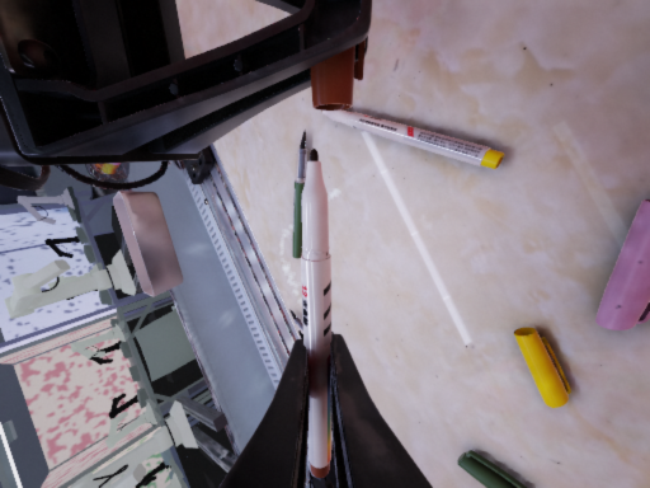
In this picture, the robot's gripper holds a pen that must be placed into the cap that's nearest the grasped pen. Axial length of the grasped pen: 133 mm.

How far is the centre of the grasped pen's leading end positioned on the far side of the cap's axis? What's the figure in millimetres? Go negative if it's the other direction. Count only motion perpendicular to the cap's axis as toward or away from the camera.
+1.5

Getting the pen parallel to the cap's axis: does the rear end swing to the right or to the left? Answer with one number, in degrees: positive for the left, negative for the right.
-1

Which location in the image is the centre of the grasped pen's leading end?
(313, 148)

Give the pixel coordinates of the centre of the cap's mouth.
(332, 107)

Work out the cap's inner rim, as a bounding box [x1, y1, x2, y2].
[315, 104, 350, 110]

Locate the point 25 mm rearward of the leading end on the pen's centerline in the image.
(315, 232)

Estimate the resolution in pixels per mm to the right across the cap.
3.7

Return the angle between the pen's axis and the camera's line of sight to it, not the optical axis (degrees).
87 deg

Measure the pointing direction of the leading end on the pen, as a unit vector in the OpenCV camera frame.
[-0.01, -0.95, -0.30]

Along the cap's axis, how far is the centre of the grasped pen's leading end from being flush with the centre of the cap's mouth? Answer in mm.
10.3 mm

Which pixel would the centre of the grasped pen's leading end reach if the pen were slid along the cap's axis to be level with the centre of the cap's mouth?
(312, 108)

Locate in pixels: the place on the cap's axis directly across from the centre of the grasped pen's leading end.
(333, 148)

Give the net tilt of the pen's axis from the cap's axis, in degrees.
2 deg
